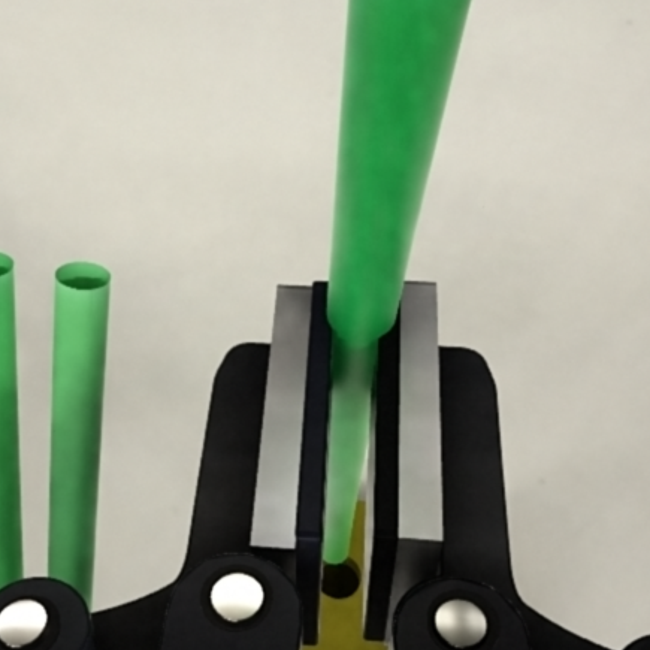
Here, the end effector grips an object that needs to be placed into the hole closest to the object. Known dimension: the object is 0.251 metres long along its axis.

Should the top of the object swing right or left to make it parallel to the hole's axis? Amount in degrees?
1° left
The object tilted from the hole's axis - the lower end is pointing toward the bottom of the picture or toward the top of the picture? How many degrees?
0°
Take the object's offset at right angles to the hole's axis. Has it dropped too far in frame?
No
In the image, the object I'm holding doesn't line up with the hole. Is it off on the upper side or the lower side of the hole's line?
upper
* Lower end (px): (333, 550)
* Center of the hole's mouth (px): (338, 576)
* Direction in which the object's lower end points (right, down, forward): [0.06, 0.37, 0.93]
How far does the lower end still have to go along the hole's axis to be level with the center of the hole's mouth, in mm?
Hard to tell from nearly end-on: probably 4 to 37 mm. A look from the side would settle it.
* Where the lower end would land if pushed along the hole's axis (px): (333, 560)
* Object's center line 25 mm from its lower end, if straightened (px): (335, 535)
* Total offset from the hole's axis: 4.8 mm
